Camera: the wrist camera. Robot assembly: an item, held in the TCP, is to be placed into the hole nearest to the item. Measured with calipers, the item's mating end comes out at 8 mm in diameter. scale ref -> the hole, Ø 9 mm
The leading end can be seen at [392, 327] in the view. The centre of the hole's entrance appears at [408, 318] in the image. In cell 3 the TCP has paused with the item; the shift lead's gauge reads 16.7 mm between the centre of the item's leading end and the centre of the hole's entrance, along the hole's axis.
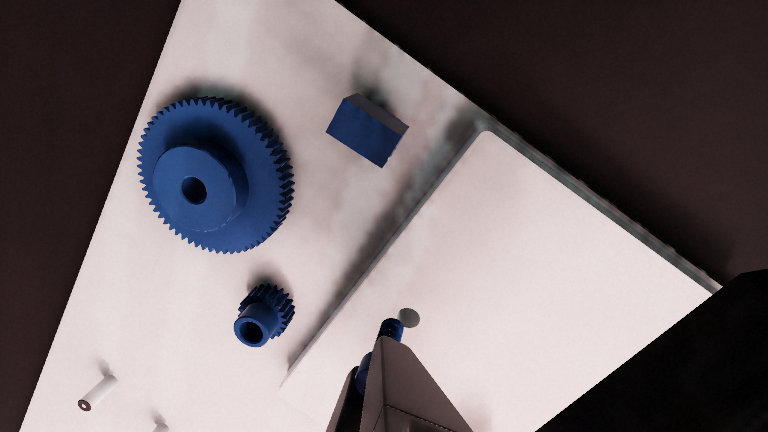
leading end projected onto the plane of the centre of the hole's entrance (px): [400, 300]
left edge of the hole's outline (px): [397, 314]
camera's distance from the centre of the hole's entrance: 17.2 cm
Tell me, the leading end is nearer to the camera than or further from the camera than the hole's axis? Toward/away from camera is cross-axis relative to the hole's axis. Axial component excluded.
nearer
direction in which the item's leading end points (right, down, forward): [0.19, -0.37, 0.91]
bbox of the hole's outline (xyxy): [396, 308, 419, 327]
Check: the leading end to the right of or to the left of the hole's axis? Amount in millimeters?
left, 5 mm
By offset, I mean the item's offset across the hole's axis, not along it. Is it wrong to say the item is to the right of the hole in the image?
Yes
